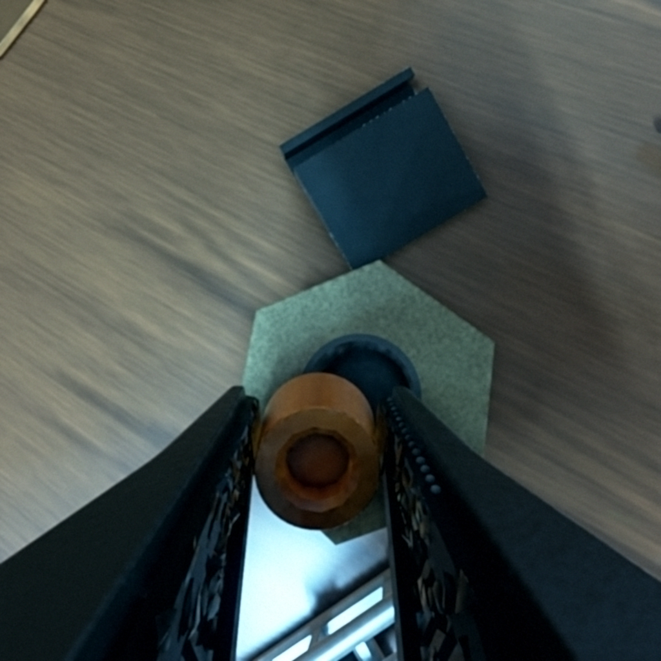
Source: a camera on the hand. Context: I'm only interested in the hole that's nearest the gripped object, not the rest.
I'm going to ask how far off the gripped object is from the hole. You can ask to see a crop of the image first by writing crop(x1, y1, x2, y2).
crop(190, 300, 480, 590)
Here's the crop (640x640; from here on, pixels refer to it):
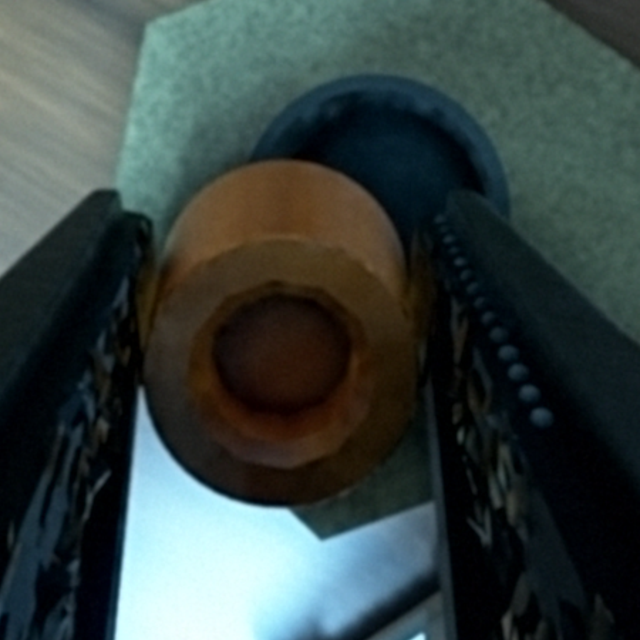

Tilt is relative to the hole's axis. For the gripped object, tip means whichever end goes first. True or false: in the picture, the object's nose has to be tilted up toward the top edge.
False

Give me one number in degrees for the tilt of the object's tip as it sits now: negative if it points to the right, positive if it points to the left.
+9.3°

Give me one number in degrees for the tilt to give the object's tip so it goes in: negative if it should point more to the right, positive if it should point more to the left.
-9.3°

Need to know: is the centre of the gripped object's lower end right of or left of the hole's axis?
left

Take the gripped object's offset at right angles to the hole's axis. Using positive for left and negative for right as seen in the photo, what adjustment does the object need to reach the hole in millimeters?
-10.4 mm

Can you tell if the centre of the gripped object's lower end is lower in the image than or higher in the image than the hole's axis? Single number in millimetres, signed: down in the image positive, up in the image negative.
9.3

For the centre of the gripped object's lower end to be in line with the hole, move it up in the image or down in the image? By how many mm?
up, 9.3 mm

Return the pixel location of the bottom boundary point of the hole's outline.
[373, 331]

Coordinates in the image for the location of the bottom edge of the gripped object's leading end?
[282, 404]

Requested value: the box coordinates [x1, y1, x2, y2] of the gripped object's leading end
[160, 160, 405, 403]

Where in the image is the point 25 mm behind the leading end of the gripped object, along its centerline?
[281, 361]

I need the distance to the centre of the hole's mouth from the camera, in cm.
11.4 cm

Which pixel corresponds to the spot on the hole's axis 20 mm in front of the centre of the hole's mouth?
[358, 199]

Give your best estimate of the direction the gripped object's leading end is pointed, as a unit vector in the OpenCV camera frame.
[-0.03, -0.04, 1.00]

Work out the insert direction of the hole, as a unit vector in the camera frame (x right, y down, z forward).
[0.14, 0.20, 0.97]

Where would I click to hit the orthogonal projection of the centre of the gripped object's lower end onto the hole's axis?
[367, 204]

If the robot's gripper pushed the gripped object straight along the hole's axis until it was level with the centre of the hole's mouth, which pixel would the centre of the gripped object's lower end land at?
[292, 280]

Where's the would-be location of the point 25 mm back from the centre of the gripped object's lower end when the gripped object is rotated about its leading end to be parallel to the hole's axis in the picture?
[237, 294]
